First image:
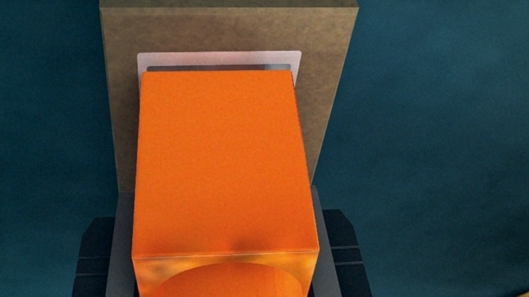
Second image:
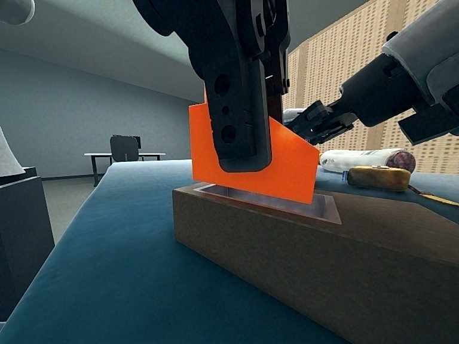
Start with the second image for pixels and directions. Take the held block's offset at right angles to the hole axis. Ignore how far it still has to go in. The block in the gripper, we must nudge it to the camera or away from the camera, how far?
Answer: To the camera, 2 mm.

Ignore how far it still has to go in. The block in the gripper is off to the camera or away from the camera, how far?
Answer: Away from the camera, 2 mm.

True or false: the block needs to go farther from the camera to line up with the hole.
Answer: False

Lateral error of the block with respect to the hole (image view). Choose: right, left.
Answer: Left

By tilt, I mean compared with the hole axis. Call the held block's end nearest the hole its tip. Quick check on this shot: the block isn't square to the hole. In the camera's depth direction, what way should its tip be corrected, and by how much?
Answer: Toward the camera, 4°

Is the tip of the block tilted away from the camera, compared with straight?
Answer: Yes

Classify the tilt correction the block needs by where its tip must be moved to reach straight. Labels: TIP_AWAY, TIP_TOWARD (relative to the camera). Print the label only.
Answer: TIP_TOWARD
